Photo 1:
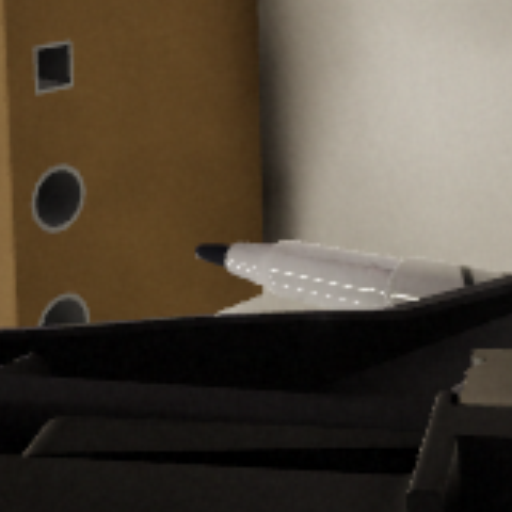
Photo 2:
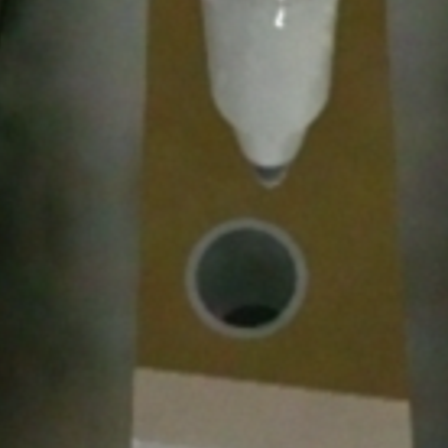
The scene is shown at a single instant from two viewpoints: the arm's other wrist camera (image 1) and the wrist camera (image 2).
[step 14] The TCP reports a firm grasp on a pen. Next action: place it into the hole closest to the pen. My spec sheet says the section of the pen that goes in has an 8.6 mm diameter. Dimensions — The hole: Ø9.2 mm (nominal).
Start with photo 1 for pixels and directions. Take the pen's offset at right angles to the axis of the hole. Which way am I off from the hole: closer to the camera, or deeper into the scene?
Deeper into the scene.

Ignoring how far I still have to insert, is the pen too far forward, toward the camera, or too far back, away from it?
It's too far back.

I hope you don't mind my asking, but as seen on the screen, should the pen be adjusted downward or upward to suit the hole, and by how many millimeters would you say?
Upward, 2 mm

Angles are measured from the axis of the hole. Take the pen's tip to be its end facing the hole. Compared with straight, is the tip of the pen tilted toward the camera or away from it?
The tip is tilted 6° toward the camera.

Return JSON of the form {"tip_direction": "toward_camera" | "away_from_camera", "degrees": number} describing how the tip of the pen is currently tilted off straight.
{"tip_direction": "toward_camera", "degrees": 6}

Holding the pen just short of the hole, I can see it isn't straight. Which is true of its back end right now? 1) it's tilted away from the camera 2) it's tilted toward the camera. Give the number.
1

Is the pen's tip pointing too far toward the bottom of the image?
Yes

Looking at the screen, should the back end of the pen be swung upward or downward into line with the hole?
downward

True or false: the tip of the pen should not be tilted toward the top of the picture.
False
